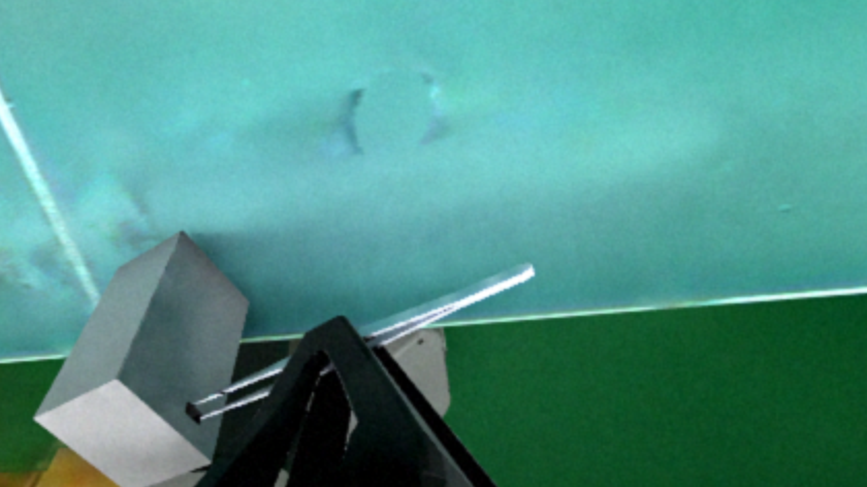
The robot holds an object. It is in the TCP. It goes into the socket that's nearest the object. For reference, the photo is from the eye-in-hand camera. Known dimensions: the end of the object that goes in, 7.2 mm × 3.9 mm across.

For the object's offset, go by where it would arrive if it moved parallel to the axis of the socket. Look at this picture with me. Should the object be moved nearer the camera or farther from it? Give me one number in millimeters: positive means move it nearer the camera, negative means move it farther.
-1.9 mm
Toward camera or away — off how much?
1.9 mm toward the camera.
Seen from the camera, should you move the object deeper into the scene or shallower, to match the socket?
Deeper
